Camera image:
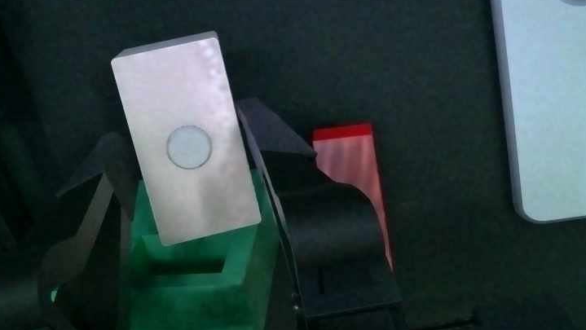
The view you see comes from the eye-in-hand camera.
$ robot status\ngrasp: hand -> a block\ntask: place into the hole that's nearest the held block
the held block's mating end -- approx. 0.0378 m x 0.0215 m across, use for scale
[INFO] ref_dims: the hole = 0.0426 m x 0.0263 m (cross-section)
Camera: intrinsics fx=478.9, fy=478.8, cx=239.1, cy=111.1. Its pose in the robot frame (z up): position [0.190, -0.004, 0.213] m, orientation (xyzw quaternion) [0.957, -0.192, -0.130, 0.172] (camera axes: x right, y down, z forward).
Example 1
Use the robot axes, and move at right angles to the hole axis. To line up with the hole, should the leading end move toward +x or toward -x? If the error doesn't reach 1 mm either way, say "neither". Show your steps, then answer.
Move to the right ≈ -15.7 mm, along [0.88, -0.20, -0.42]
Move further from the camera ≈ 4.8 mm, along [-0.41, 0.09, -0.91]
x: -15.7 × 0.88 + 4.8 × -0.41 = -15.8 mm
So: -x

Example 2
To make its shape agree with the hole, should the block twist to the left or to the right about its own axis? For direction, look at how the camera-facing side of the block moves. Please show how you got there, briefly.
Across its leading end, its midline runs from [164, 232] to [257, 212]
Matched to the hole, that would run from [167, 225] to [257, 219]
So it's rolled about 16° to the right
So: Left

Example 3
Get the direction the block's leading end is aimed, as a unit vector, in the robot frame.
[-0.21, -0.97, 0.07]

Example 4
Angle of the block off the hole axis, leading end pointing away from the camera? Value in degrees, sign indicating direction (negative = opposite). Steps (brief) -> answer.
If it were straight, the block would be seen about 58° from end-on
It's seen about 62° from end-on
Its rear end leans 62 - 58 = 4° further from the camera, so its leading end points nearer to the camera
So: -4

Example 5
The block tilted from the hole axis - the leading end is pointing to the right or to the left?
Left

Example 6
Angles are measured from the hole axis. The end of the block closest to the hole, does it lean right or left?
It leans left.

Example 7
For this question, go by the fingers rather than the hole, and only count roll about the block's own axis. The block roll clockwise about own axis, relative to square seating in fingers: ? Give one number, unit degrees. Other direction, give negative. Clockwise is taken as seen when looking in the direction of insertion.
-2

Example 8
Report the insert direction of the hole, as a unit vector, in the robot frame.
[-0.22, -0.98, 0.00]

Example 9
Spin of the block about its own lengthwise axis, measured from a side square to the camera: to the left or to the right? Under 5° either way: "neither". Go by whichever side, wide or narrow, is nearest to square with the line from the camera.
Left

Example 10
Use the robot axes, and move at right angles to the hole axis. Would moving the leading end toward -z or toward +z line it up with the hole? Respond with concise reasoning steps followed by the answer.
Move to the right ≈ -15.7 mm, along [0.88, -0.20, -0.42]
Move further from the camera ≈ 4.8 mm, along [-0.41, 0.09, -0.91]
z: -15.7 × -0.42 + 4.8 × -0.91 = 2.2 mm
So: +z

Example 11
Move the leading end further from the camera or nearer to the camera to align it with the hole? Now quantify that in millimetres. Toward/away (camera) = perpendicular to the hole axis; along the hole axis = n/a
Further, 4.8 mm

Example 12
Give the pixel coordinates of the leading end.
[211, 222]

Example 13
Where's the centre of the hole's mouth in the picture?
[178, 252]

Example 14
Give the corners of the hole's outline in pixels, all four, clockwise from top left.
[141, 235], [235, 229], [221, 272], [116, 277]

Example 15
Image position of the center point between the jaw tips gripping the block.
[187, 122]

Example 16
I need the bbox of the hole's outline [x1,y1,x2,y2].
[116, 229, 235, 277]

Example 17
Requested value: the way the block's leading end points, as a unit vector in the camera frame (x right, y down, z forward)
[0.20, 0.94, 0.27]

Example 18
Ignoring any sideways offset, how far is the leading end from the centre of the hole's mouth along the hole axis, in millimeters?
11.4 mm

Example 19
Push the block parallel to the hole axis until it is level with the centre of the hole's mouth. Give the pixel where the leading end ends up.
[217, 246]
